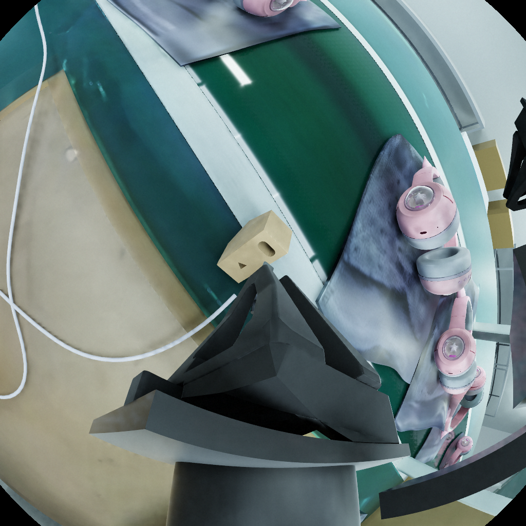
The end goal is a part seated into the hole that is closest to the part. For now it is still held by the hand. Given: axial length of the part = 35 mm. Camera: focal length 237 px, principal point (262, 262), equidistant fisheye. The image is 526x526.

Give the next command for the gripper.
Swing the part's tail end 9 degrees closer to the camera, pivoting on its leading end. Move the part 4.5 mm left and 3.7 mm closer to the camera. Then guide it straight in.
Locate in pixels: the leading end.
(268, 265)
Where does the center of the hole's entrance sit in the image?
(266, 249)
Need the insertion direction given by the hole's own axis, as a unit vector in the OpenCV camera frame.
[0.21, -0.64, 0.74]
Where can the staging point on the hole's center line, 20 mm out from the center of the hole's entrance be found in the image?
(259, 269)
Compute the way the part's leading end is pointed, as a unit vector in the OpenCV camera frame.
[0.24, -0.73, 0.64]
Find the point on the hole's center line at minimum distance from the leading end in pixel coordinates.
(263, 259)
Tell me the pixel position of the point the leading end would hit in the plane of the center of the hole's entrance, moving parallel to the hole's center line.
(271, 255)
